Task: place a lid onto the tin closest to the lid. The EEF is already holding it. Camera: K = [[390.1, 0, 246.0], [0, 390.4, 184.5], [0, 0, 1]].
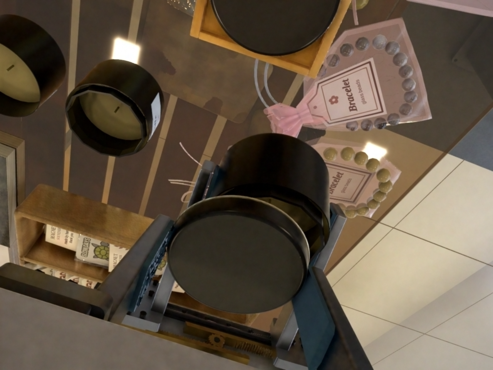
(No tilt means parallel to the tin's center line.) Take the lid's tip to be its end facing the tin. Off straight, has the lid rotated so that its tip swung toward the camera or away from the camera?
Away from the camera
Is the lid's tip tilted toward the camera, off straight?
No.
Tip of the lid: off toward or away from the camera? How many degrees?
Away, 10°
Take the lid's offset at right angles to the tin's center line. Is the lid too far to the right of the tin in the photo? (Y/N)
N
